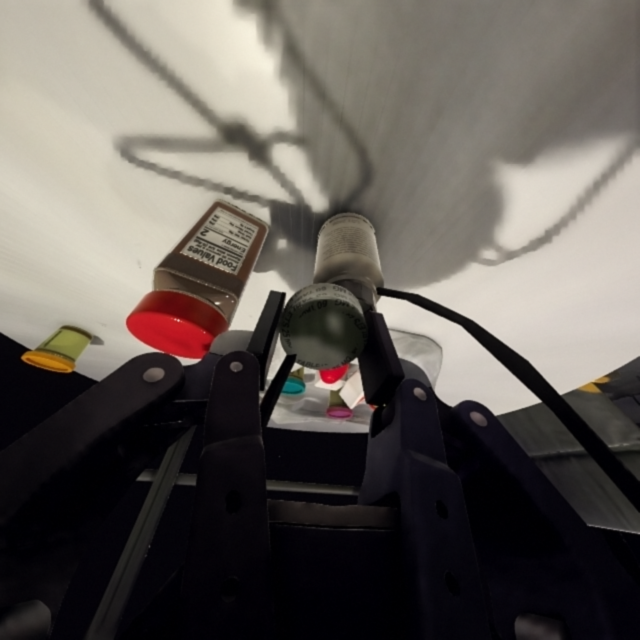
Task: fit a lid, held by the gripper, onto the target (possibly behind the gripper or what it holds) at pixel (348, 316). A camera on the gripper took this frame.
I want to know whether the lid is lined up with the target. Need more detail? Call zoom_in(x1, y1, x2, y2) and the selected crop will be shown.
zoom_in(220, 200, 400, 380)
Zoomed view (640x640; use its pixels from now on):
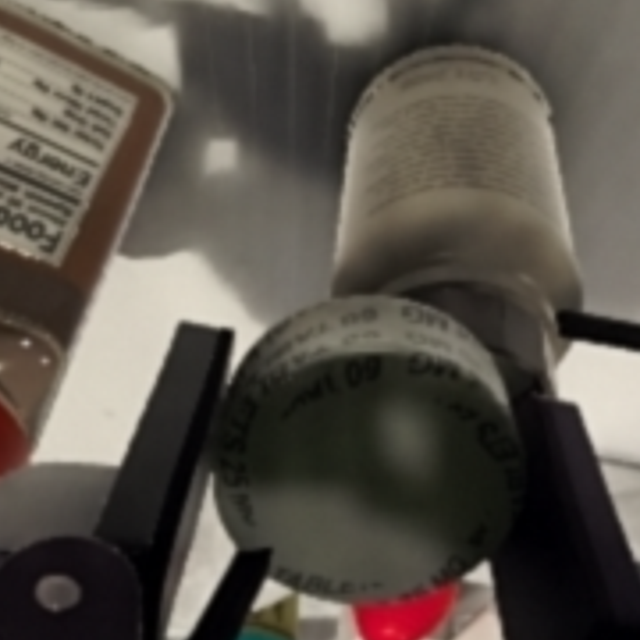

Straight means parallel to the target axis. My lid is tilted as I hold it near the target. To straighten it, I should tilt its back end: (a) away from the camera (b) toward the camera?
a

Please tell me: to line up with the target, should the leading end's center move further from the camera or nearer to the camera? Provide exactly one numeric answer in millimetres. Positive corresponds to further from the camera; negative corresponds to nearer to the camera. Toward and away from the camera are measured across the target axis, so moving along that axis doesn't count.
15.3

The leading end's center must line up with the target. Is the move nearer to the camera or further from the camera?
Further

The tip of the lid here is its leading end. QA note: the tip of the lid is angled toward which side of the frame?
Left
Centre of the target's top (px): [455, 413]
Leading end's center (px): [365, 429]
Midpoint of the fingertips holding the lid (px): [368, 405]
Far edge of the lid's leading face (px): [372, 539]
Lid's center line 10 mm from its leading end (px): [368, 470]
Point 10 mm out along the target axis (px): [456, 462]
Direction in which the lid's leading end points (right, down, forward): [-0.03, -0.52, 0.85]
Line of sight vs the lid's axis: 32°
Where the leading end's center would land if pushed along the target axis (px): [371, 348]
